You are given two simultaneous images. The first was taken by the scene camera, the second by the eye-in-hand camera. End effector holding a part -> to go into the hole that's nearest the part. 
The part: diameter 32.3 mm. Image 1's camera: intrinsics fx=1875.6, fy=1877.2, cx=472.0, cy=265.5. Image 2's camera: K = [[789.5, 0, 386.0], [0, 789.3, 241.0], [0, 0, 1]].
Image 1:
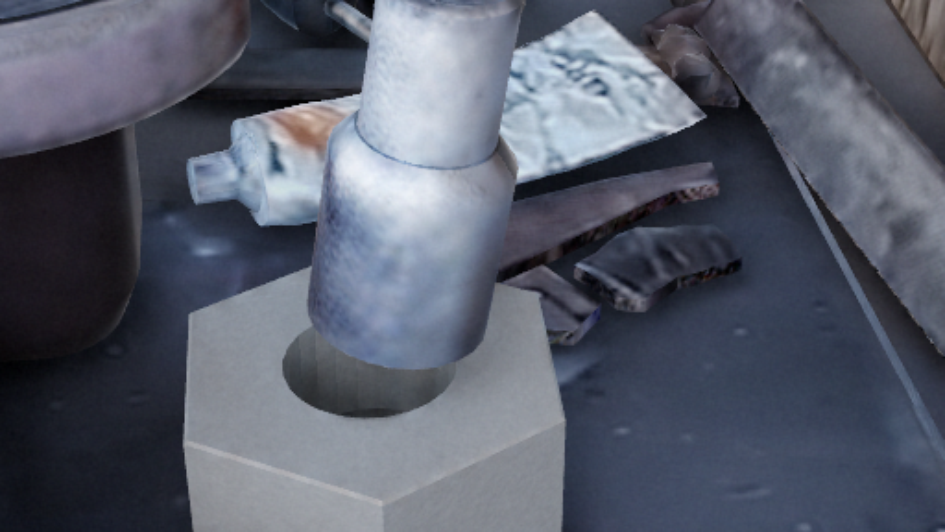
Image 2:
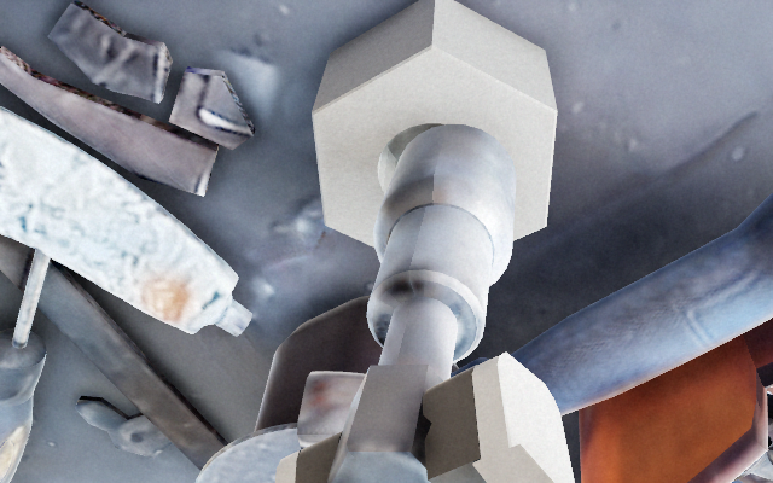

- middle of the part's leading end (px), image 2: (455, 179)
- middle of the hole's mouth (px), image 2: (433, 172)
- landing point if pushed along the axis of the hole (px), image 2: (456, 145)
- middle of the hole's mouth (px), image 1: (370, 362)
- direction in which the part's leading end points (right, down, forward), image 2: [0.17, -0.50, 0.85]
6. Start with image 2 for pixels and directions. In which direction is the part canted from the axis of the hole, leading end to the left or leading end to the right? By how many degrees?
5° right
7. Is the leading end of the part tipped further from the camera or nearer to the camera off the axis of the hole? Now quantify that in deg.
7° further
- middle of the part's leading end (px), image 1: (396, 317)
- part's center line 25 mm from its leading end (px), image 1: (416, 199)
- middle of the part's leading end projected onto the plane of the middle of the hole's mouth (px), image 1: (398, 395)
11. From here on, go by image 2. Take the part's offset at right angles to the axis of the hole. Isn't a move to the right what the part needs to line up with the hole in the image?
No
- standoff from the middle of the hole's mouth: 17.8 mm
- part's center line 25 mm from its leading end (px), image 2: (446, 223)
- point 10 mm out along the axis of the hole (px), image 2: (432, 191)
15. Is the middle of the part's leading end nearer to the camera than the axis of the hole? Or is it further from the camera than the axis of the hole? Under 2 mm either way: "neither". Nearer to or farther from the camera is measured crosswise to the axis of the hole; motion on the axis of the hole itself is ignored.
nearer
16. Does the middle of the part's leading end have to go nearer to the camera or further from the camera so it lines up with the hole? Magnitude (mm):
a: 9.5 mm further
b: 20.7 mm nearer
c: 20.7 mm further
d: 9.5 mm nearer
a
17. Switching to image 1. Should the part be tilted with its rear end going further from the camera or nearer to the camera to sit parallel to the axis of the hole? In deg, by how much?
1° nearer
